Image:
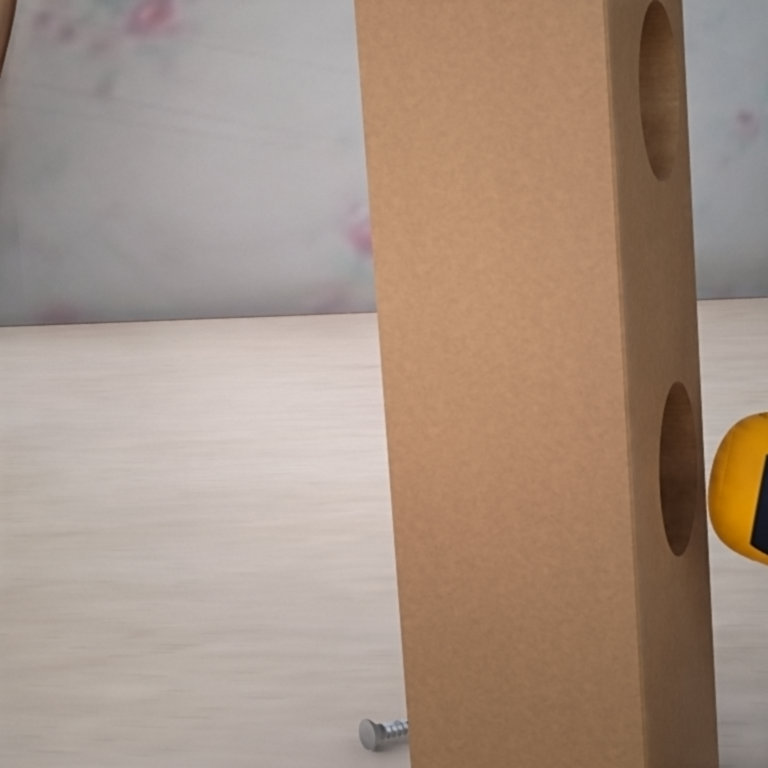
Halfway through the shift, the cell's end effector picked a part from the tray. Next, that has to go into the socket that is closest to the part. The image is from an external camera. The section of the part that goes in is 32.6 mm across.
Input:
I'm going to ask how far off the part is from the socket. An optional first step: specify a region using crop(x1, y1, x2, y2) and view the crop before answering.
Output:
crop(438, 280, 768, 610)
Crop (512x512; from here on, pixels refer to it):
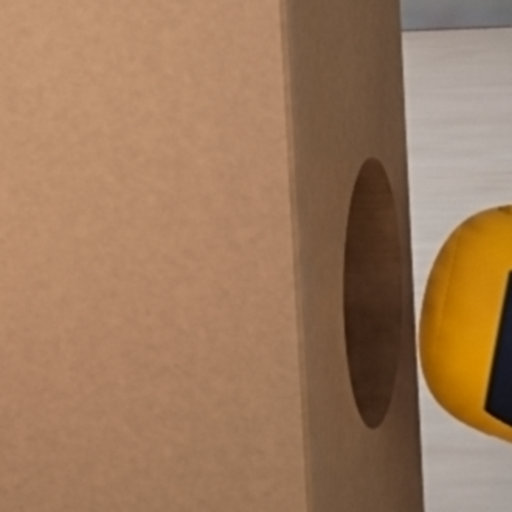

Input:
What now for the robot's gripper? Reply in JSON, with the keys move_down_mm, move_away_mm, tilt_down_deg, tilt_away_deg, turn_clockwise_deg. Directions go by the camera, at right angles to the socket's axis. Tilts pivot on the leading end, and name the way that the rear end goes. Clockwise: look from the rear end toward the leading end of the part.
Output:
{"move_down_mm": -1.2, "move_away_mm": 2.3, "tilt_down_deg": -10, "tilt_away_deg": -9, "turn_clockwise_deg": 0}
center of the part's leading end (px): (422, 303)
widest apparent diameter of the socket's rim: 272 px
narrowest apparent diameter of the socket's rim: 59 px
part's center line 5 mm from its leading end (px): (463, 310)
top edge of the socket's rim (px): (373, 156)
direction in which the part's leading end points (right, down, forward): [-0.96, -0.18, 0.21]
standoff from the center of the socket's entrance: 0.0067 m
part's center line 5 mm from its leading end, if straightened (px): (463, 303)
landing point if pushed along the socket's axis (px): (369, 302)
